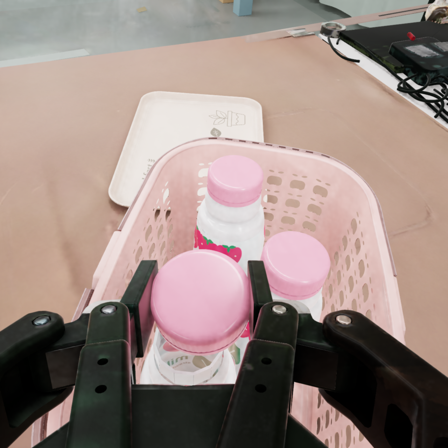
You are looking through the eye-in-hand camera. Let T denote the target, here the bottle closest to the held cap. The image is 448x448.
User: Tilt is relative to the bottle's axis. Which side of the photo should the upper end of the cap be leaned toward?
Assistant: The right.
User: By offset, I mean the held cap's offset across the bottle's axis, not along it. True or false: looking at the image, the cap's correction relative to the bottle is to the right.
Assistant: False
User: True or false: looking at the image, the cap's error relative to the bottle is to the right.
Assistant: True
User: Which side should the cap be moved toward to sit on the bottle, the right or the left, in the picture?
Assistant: left
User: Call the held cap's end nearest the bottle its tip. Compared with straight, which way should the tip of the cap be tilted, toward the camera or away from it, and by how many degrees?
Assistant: Toward the camera, 10°
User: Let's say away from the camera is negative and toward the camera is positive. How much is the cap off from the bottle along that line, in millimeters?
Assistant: +0.9 mm
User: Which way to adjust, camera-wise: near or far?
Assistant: Far.
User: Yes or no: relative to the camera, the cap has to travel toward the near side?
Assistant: No
